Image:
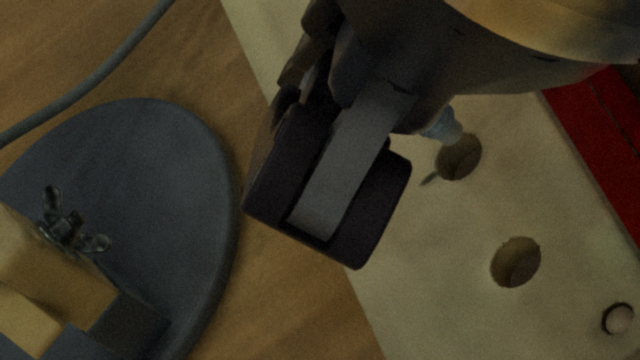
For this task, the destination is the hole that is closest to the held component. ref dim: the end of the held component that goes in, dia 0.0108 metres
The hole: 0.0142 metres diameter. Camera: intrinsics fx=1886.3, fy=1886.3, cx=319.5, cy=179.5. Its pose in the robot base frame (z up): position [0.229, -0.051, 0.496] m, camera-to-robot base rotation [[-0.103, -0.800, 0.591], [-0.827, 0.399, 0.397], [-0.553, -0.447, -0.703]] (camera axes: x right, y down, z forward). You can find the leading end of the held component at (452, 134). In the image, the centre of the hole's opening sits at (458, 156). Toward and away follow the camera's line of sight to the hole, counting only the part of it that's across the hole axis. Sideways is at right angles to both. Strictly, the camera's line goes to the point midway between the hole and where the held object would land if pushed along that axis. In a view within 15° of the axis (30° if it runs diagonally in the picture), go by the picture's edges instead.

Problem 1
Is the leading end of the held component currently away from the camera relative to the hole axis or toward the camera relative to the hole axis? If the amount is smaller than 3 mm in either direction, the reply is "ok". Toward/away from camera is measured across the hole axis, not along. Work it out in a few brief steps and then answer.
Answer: Leading end at (452, 134), hole at (458, 156)
Gap along the axis ≈ 12.8 mm
Pushed straight in, it lands at (476, 156)
Its miss has a component of 13.5 px toward the camera
Scale that way ≈ 2.75 px/mm
Offset = 13.5 / 2.75 = 4.9 mm
Answer: toward
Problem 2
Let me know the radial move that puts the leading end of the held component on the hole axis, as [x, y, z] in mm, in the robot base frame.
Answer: [2.7, 5.3, 0.0]
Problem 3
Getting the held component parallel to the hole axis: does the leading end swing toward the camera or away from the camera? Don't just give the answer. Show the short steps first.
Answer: Leading end at (452, 134)
10 mm back along its center line: (430, 116)
If it were straight, that would be at (433, 116)
The difference has a component of 1.5 px away from the camera
At about 2.77 px/mm, that's 1.5 / 2.77 = 0.5 mm
Its back end leans asin(0.5 / 10) = 3° that way, so its leading end points toward the camera
Answer: away
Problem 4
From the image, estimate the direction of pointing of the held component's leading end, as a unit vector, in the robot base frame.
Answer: [-0.03, -0.06, -1.00]
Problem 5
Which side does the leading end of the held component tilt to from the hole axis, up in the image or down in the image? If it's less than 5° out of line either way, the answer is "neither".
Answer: neither
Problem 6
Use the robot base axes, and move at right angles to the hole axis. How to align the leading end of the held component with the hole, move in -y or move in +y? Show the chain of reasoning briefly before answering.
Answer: Move down in the image ≈ 3.3 mm, along [-0.48, 0.88, 0.00]
Move away from the camera ≈ 4.9 mm, along [0.88, 0.48, 0.00]
y: 3.3 × 0.88 + 4.9 × 0.48 = 5.3 mm
Answer: +y
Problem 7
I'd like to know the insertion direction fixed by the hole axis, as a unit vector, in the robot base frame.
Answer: [0.00, 0.00, -1.00]
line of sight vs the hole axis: 43°
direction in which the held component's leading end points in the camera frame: [0.61, 0.44, 0.66]
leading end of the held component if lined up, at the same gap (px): (434, 134)
